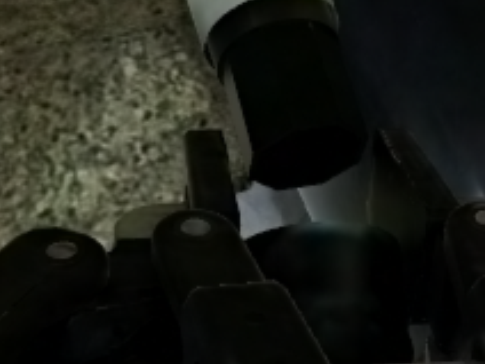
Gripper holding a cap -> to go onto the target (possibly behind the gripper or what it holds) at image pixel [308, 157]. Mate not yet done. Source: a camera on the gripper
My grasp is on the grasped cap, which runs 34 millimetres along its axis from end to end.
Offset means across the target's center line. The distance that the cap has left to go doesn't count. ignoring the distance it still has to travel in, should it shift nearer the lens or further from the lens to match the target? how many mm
further from the lens, 13.4 mm
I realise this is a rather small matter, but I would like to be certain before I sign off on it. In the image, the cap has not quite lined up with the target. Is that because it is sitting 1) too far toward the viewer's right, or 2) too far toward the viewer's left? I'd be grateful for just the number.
2
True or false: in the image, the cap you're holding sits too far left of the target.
True
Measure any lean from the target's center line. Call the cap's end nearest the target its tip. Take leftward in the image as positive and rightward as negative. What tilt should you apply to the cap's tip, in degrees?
9°
